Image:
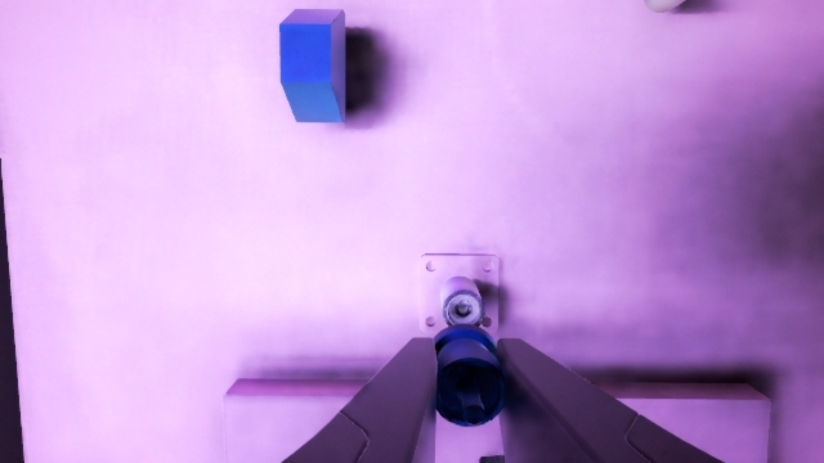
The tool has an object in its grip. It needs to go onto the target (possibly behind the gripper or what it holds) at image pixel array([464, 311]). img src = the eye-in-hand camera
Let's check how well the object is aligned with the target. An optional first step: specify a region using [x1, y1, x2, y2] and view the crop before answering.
[320, 243, 540, 463]
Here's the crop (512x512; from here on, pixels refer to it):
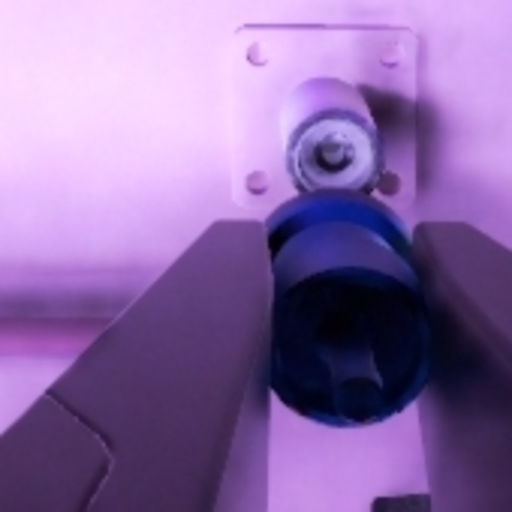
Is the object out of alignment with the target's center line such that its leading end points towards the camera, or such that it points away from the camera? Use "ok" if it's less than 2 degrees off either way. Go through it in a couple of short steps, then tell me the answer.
If it were straight, the object would be seen about 19° from end-on
It's seen about 25° from end-on
Its rear end leans 25 - 19 = 6° away from the camera, so its leading end points towards the camera
Answer: Towards
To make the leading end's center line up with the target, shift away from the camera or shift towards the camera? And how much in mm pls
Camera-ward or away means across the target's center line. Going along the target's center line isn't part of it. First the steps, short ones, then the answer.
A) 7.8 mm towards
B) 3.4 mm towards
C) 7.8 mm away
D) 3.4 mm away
Leading end at [331, 264], target at [335, 159]
Gap along the axis ≈ 2.5 mm
Pushed straight on, it lands at [329, 254]
Its miss has a component of 90.9 px away from the camera
Scale that way ≈ 11.61 px/mm
Offset = 90.9 / 11.61 = 7.8 mm
Answer: A
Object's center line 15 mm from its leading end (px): [349, 352]
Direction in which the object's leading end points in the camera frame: [0.00, -0.21, 0.98]
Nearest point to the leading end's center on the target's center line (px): [338, 167]
